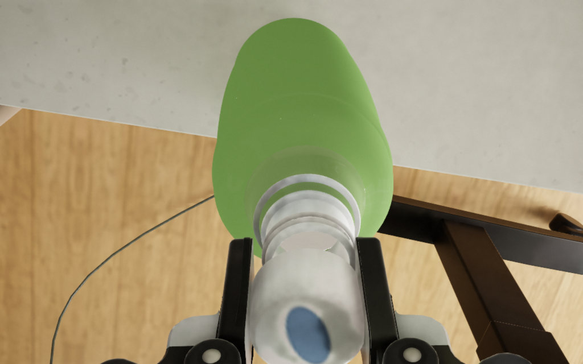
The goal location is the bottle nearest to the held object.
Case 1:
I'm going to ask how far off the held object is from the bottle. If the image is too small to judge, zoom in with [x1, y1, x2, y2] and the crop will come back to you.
[250, 174, 440, 364]
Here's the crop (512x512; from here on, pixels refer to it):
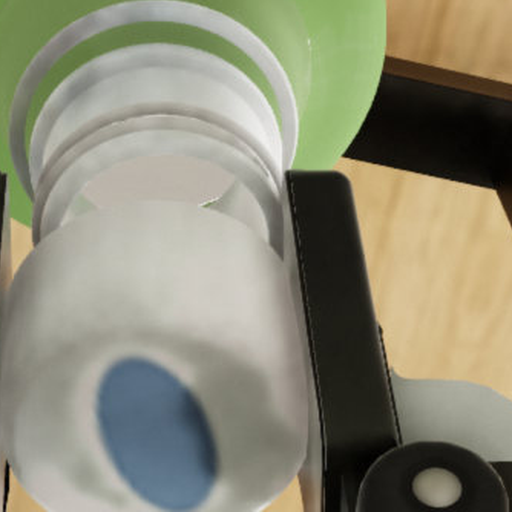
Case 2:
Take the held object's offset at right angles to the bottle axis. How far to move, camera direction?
4.4 mm toward the camera.
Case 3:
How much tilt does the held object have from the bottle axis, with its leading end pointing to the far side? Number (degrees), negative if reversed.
-5.4
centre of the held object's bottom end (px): (151, 318)
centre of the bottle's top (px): (163, 249)
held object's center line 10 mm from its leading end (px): (154, 386)
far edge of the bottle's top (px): (170, 352)
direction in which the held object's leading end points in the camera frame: [-0.01, -0.50, 0.87]
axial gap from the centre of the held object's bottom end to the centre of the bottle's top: 6.0 mm
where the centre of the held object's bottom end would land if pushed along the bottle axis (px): (149, 285)
